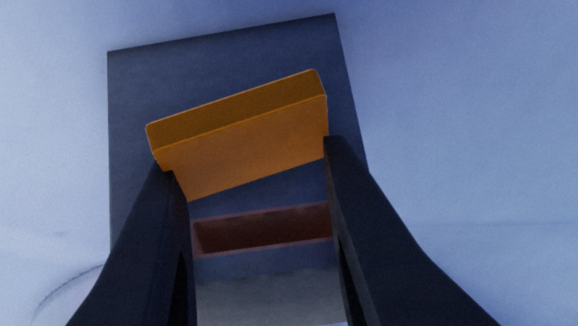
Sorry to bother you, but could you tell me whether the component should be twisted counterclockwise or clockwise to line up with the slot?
Clockwise
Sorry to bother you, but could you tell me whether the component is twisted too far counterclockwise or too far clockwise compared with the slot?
Counterclockwise
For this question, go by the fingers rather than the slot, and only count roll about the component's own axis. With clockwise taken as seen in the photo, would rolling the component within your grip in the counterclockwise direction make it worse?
Yes
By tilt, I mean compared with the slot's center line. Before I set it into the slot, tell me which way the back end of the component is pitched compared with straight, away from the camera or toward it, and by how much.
Toward the camera by 12°
